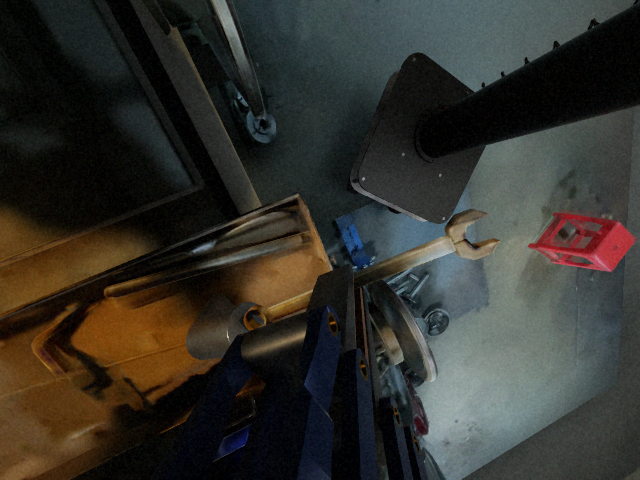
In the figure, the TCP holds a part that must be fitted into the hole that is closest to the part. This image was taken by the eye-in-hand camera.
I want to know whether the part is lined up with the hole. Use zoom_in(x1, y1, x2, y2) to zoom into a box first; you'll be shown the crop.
zoom_in(180, 250, 340, 410)
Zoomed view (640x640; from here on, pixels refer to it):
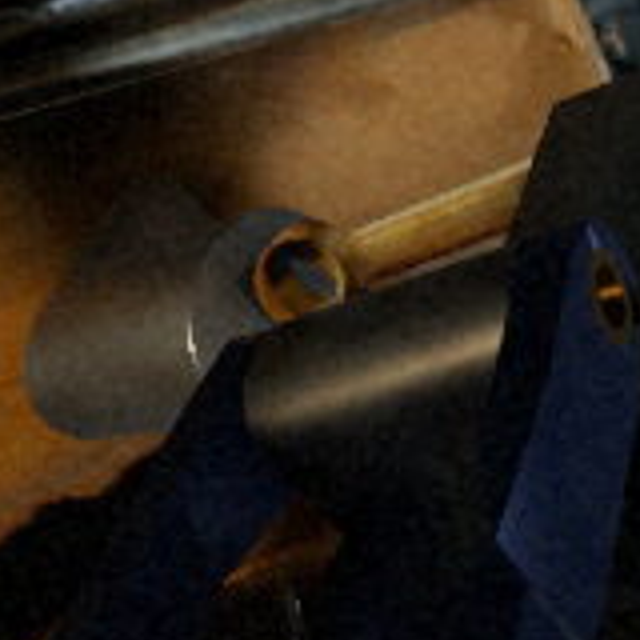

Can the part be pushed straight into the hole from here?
No. Swing the part's rear end 7° toward the bottom of the picture and 9° toward the viewer, pivoting on its leading end. Twist it 9° anticlockwise, as seen from its rear end. Move the part 2.0 mm toward the bottom of the picture and 6.2 mm away from the viewer. Then push it straight in.
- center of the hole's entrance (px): [278, 305]
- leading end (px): [272, 294]
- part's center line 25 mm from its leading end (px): [384, 249]
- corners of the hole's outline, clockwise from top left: [257, 254], [319, 326], [299, 357], [235, 283]
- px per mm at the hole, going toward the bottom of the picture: 5.7
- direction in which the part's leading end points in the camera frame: [-0.86, 0.43, 0.28]
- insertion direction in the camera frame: [-0.82, 0.35, 0.45]
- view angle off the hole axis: 38°
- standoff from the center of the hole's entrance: 6.5 mm
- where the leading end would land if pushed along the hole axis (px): [248, 300]
